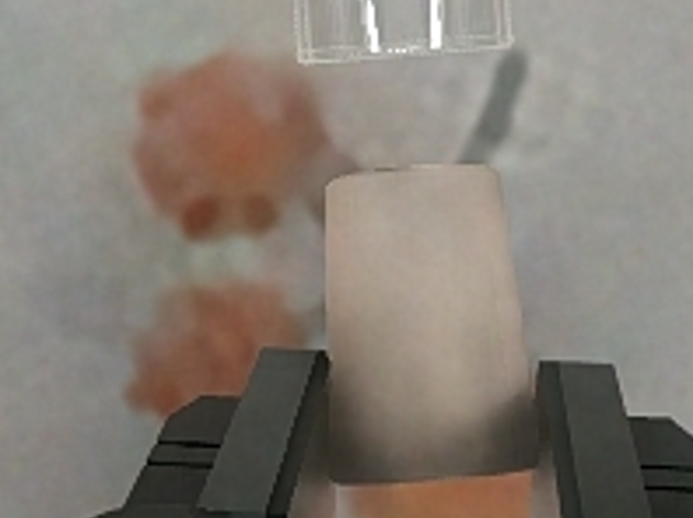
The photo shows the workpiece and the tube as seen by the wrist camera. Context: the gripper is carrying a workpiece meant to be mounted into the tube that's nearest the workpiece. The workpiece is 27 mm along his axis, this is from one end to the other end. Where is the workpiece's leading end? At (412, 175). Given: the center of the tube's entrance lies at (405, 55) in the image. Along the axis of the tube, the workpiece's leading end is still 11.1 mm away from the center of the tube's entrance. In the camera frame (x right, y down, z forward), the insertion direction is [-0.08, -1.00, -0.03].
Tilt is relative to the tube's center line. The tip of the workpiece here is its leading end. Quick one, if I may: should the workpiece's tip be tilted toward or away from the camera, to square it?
Toward
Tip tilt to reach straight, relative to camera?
11° toward the camera.
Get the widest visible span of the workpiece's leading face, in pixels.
175
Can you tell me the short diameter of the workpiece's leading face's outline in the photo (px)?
21
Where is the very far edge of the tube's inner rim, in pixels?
(405, 55)
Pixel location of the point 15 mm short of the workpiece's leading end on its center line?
(425, 340)
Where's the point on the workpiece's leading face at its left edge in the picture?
(325, 182)
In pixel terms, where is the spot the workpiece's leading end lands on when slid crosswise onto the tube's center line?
(415, 176)
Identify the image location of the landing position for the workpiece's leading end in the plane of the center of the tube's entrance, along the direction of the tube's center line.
(403, 55)
